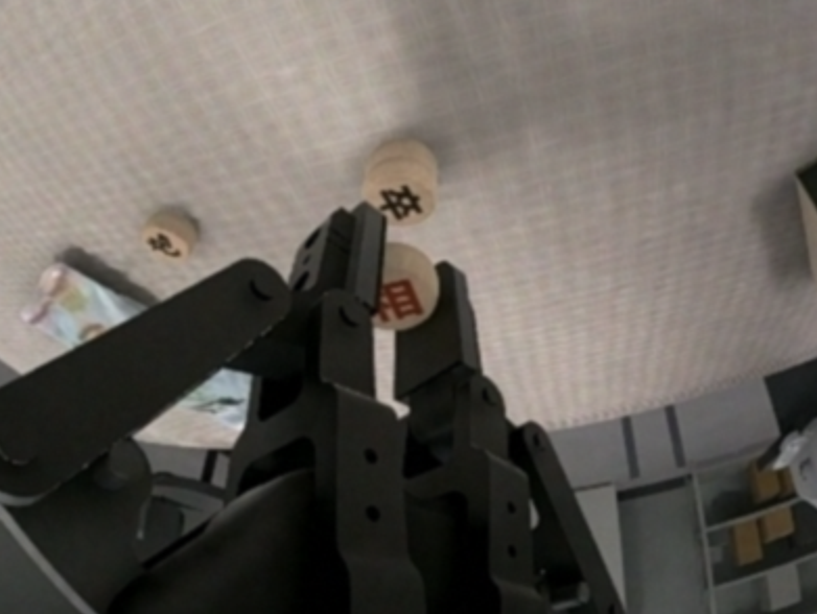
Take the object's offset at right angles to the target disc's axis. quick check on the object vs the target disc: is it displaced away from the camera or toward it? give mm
toward the camera, 4.4 mm
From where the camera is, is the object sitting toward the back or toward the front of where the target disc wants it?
front
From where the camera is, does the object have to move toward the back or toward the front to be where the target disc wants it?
back
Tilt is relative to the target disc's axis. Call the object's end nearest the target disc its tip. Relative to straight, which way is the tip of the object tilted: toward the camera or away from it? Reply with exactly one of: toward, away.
away
